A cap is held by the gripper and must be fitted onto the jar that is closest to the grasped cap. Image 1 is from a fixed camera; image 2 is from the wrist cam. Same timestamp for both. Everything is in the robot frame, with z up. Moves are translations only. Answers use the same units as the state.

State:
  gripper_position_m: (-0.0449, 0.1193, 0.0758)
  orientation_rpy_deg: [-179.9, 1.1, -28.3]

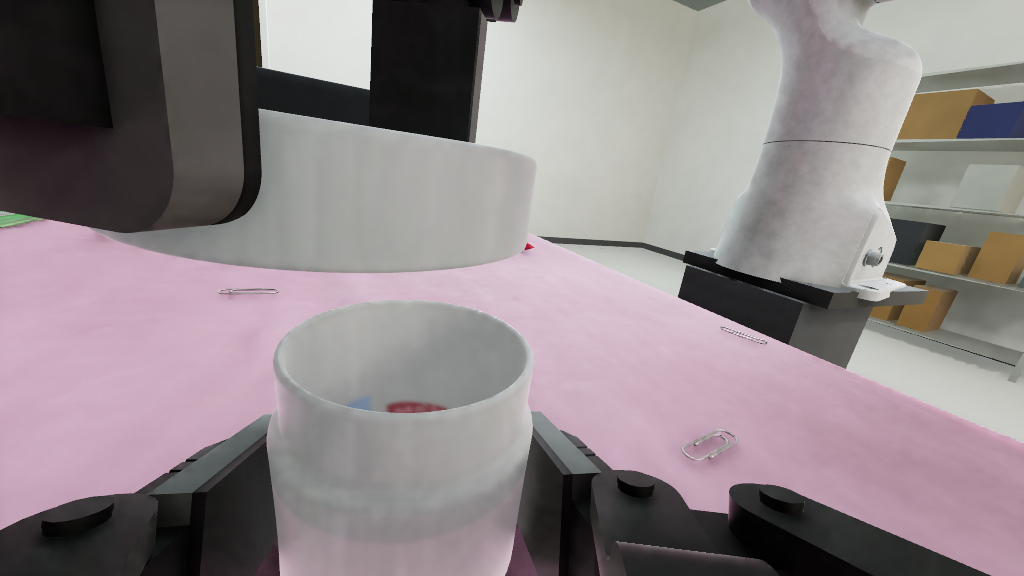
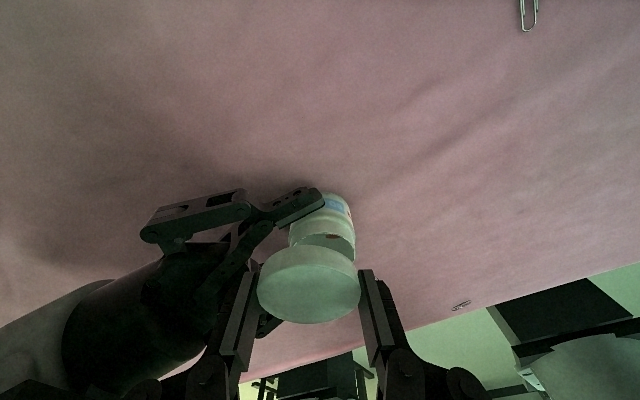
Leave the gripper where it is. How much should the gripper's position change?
(0.0000, 0.0000, 0.0000)

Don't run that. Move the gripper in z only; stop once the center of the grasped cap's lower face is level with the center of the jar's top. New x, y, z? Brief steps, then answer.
Now at (-0.0449, 0.1193, 0.0758)
Move by (0.0000, 0.0000, -0.0215)
x: -0.0449 + 0.0000 = -0.0449
y: 0.1193 + 0.0000 = 0.1193
z: 0.0758 - 0.0215 = 0.0543
Answer: (-0.0449, 0.1193, 0.0543)
